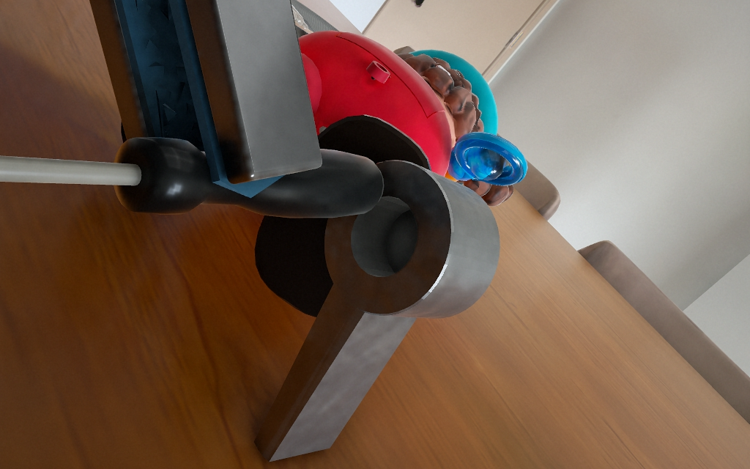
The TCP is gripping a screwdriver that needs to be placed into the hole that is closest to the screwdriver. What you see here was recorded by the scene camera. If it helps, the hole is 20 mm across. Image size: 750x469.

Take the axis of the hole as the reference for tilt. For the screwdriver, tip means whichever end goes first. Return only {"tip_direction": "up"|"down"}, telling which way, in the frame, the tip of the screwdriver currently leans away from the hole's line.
{"tip_direction": "up"}

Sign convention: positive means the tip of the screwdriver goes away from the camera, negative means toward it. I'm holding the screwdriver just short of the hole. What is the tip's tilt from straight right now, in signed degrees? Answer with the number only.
5.6

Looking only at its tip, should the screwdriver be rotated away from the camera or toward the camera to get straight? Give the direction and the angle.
Toward the camera, 5.6°

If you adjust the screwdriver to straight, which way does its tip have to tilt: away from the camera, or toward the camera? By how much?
Toward the camera, 5.6 degrees

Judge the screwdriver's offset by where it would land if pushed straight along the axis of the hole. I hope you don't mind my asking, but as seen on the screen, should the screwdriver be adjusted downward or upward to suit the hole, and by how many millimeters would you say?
Downward, 11.0 mm

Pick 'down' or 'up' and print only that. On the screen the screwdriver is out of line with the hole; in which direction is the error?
up

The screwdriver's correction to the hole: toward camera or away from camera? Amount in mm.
Toward camera, 8.2 mm.

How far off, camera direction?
8.2 mm too far from the camera.
